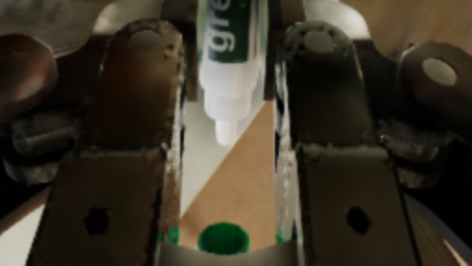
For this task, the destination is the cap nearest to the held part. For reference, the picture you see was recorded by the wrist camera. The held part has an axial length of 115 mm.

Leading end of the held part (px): (225, 145)
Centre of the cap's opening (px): (223, 238)
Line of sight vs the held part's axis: 51°
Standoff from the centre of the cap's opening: 27.3 mm
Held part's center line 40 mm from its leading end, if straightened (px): (230, 6)
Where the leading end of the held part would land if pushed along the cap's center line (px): (222, 238)
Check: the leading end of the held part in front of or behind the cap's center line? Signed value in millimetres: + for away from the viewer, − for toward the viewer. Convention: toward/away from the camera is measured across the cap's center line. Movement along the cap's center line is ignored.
0.0
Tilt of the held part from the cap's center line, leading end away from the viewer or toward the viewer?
Away
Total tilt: 12°
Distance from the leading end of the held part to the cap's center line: 0.4 mm
